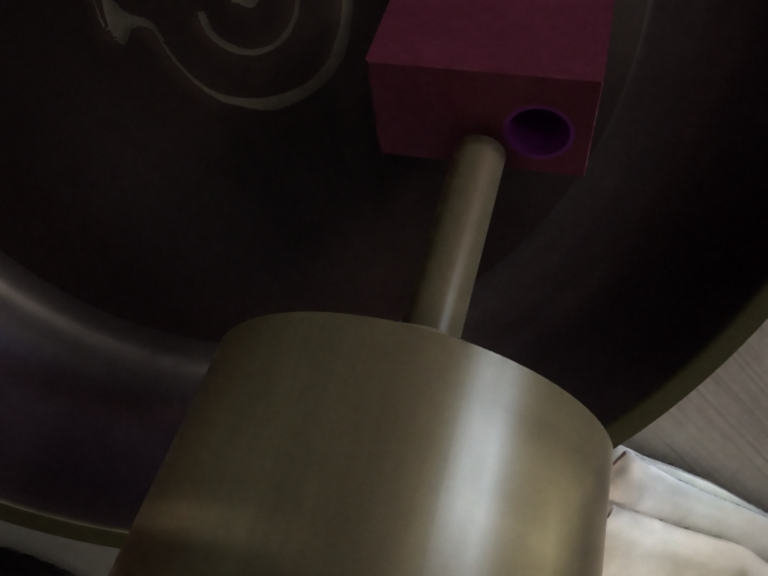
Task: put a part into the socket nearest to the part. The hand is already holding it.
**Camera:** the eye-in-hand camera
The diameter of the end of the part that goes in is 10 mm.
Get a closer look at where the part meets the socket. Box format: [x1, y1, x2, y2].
[330, 10, 620, 300]
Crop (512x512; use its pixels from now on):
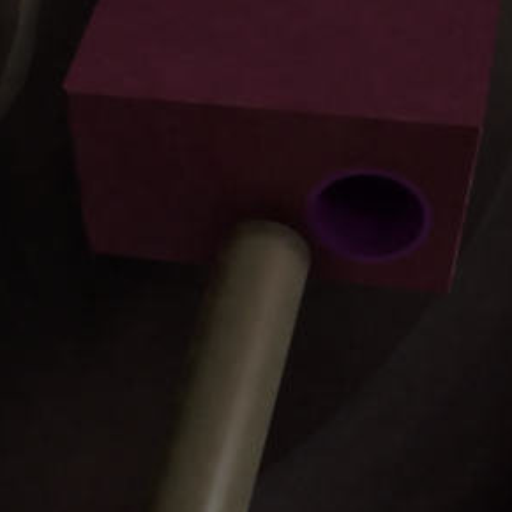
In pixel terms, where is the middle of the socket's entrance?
(367, 217)
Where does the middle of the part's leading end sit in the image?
(265, 253)
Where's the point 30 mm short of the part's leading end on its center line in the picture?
(203, 474)
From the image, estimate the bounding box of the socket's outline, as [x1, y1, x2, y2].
[312, 174, 424, 256]
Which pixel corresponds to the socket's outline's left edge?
(312, 206)
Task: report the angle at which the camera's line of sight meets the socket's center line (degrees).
43.7°
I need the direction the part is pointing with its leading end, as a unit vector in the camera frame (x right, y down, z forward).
[0.27, -0.82, 0.50]
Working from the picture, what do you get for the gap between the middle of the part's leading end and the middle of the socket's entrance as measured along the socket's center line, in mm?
3.0 mm
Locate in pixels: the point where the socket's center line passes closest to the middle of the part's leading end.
(363, 236)
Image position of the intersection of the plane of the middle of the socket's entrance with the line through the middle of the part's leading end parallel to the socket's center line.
(270, 234)
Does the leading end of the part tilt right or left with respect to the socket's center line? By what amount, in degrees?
Right, 0.9°
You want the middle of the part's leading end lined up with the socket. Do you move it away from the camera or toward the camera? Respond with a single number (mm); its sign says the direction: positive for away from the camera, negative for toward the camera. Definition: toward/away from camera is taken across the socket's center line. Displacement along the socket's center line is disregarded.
-5.3
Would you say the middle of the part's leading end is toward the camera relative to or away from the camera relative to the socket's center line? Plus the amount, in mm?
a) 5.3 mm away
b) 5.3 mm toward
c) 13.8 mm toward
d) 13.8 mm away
a
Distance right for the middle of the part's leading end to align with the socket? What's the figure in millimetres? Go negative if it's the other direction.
9.9
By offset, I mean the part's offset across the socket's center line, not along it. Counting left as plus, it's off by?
9.9 mm
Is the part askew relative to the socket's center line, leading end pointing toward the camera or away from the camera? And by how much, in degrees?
Toward, 0.6°
